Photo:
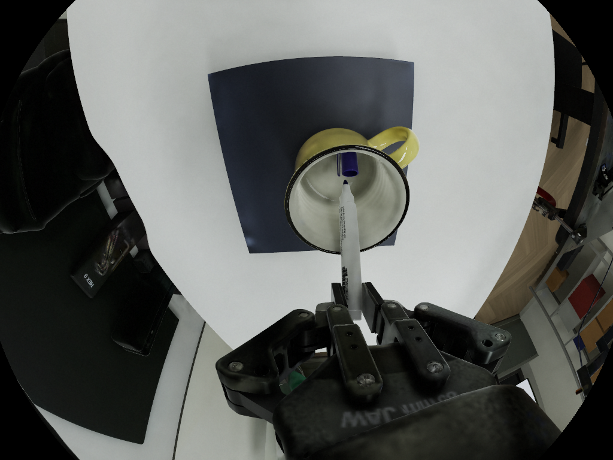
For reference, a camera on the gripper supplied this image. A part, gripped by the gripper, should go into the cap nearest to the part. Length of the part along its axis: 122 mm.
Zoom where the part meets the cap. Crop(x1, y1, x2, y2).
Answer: crop(290, 120, 390, 220)
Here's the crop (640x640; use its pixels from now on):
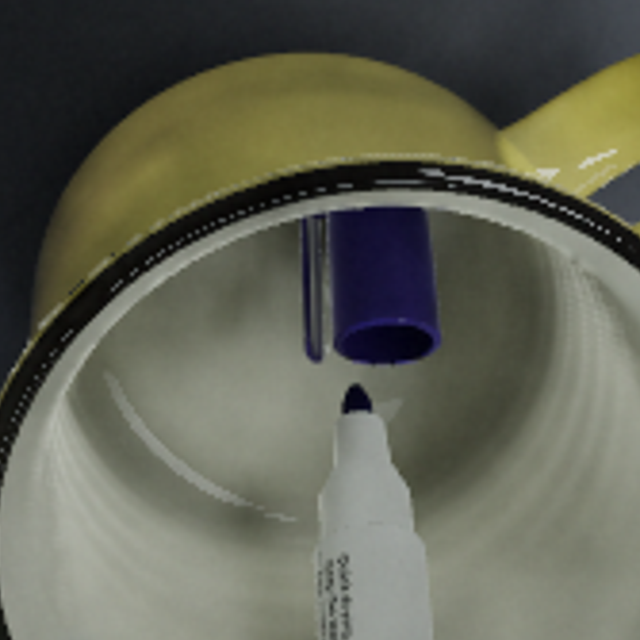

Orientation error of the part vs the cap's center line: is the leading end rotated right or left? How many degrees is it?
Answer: 2 degrees left

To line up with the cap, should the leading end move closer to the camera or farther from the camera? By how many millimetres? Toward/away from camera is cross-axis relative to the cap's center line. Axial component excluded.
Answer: 3.0 mm closer

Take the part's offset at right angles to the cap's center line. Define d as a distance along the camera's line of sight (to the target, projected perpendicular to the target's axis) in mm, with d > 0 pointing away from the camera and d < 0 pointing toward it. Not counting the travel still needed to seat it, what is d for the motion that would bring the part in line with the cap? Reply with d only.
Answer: -3.0

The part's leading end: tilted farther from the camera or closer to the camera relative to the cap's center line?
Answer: farther

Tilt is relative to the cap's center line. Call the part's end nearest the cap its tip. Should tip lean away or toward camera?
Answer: toward
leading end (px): (355, 385)
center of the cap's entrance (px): (387, 344)
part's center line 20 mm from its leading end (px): (365, 500)
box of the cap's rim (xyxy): [341, 324, 433, 363]
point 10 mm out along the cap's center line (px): (392, 408)
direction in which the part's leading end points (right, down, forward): [0.03, -0.90, 0.44]
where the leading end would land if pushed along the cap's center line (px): (353, 354)
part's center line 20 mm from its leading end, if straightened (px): (362, 517)
